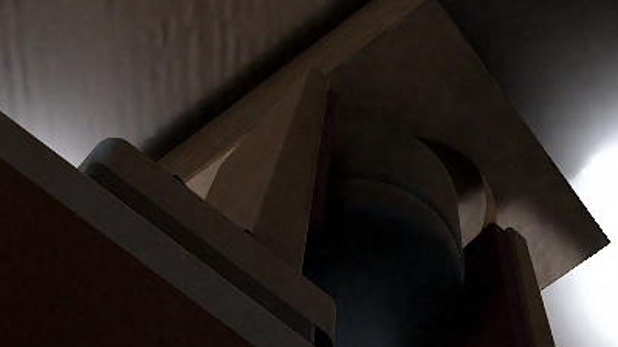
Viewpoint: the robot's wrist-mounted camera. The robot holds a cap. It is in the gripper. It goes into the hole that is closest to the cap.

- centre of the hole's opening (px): (404, 225)
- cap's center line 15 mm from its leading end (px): (354, 259)
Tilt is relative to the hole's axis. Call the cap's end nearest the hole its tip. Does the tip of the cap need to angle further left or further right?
Further left
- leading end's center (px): (357, 213)
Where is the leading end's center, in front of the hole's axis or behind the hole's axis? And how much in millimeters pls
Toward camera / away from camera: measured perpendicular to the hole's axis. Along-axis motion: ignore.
in front, 11 mm
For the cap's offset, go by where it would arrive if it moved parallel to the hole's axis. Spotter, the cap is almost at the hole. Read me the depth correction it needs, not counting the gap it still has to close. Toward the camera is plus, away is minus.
-11 mm
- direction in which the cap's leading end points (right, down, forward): [0.09, -0.42, 0.90]
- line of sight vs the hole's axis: 19°
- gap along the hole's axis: 19 mm
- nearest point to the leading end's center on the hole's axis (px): (417, 263)
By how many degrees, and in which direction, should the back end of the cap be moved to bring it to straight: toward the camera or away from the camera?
7°, toward the camera
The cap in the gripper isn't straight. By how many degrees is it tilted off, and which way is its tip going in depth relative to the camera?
7°, tip toward the camera
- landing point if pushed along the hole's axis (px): (349, 179)
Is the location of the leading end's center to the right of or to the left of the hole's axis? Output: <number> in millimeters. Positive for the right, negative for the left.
-7
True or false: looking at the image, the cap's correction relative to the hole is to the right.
True
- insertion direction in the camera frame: [0.00, -0.27, 0.96]
